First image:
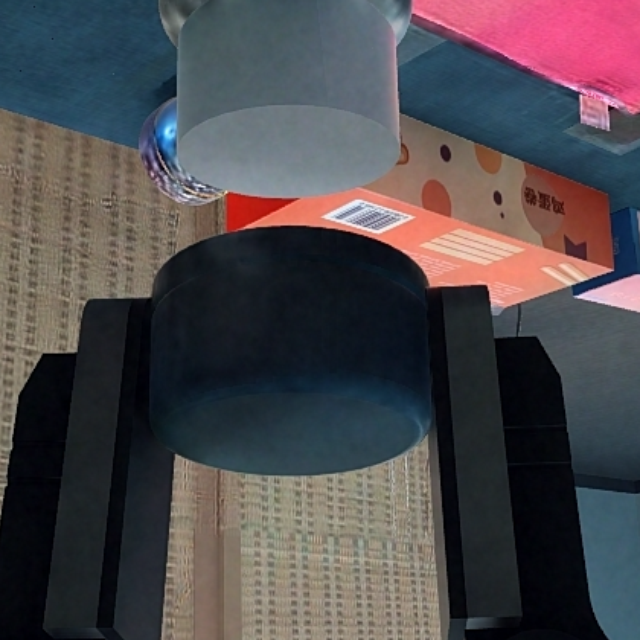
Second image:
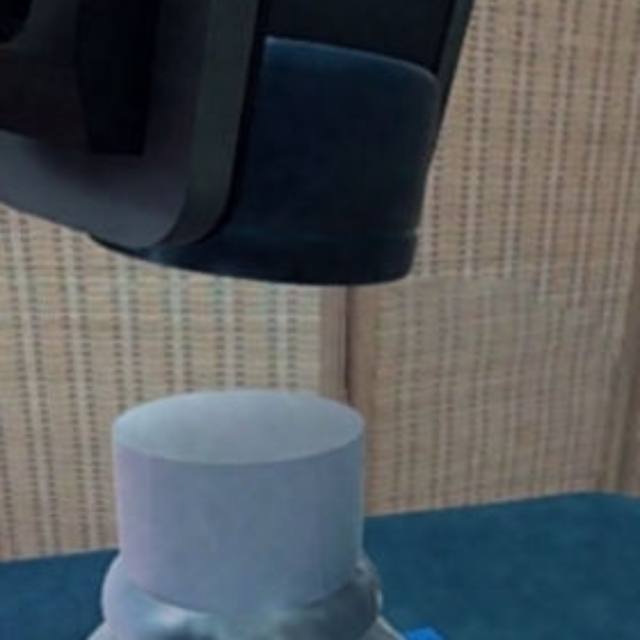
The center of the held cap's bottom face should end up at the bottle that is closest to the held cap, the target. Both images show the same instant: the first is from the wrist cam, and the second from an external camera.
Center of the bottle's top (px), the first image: (289,157)
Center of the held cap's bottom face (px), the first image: (291,292)
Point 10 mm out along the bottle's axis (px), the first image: (290,234)
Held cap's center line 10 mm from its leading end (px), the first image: (291,372)
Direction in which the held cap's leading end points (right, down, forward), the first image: [-0.02, -0.91, 0.42]
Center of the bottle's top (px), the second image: (238,419)
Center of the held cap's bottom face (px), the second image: (249,251)
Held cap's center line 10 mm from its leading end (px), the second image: (262,145)
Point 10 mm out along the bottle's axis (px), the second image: (237,327)
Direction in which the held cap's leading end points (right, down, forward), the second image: [-0.12, 0.93, 0.35]
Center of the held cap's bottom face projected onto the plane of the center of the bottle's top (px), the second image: (250,422)
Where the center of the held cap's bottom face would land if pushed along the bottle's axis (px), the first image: (289,150)

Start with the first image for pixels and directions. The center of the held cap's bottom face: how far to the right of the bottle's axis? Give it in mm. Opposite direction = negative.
0

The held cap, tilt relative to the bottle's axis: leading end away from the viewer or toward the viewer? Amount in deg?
Away, 9°

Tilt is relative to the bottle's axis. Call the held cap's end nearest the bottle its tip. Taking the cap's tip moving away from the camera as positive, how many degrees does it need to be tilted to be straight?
-9°

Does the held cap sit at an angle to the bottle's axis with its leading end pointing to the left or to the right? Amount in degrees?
Right, 1°

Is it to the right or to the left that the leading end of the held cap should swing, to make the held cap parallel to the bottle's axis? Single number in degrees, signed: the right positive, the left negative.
-1

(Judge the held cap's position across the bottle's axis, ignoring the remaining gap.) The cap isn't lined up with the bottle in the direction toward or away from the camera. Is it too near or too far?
Too near

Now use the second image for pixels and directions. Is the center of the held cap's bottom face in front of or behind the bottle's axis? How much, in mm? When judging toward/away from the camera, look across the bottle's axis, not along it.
In front, 1 mm

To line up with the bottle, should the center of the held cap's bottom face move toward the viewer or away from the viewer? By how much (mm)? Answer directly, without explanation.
Away, 1 mm
